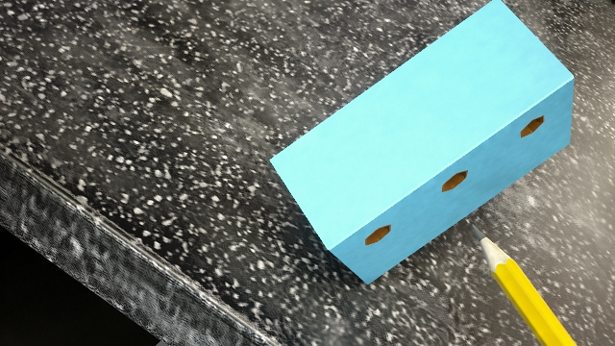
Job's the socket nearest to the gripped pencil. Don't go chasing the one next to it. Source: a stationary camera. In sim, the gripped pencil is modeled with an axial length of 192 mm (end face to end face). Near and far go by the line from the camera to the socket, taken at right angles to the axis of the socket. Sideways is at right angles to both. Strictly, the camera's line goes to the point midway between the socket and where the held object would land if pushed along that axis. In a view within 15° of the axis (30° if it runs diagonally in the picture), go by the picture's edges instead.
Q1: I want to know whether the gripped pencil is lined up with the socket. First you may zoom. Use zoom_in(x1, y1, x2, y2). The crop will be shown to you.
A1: zoom_in(360, 146, 560, 346)
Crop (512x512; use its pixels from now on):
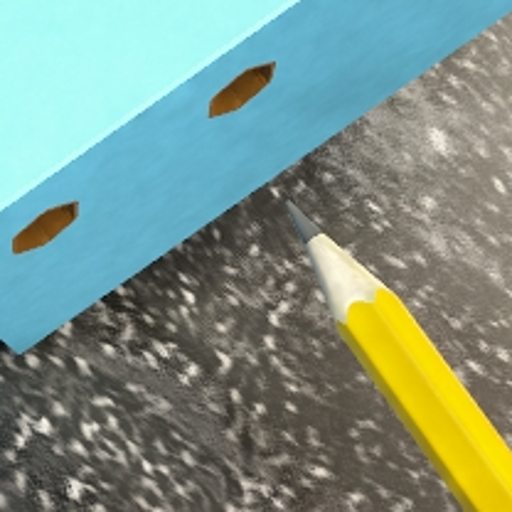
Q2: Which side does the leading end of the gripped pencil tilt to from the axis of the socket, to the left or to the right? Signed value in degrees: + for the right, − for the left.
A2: 2
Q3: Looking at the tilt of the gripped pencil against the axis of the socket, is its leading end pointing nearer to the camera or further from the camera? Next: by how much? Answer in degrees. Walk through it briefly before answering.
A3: If it were straight, the gripped pencil would be seen about 74° from end-on
It's seen about 68° from end-on
Its rear end leans 74 - 68 = 6° nearer to the camera, so its leading end points further from the camera
=> 6 degrees further
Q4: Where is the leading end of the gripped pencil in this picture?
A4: (286, 201)
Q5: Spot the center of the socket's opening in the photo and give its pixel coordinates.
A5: (241, 90)
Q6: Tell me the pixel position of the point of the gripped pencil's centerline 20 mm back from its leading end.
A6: (392, 348)
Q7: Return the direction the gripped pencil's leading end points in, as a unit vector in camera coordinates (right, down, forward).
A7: [-0.43, -0.73, 0.53]
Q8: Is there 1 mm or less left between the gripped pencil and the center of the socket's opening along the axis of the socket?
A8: no
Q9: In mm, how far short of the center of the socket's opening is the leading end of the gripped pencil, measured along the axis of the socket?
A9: 13.3 mm
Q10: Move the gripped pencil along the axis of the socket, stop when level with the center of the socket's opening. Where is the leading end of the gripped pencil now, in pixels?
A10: (216, 111)
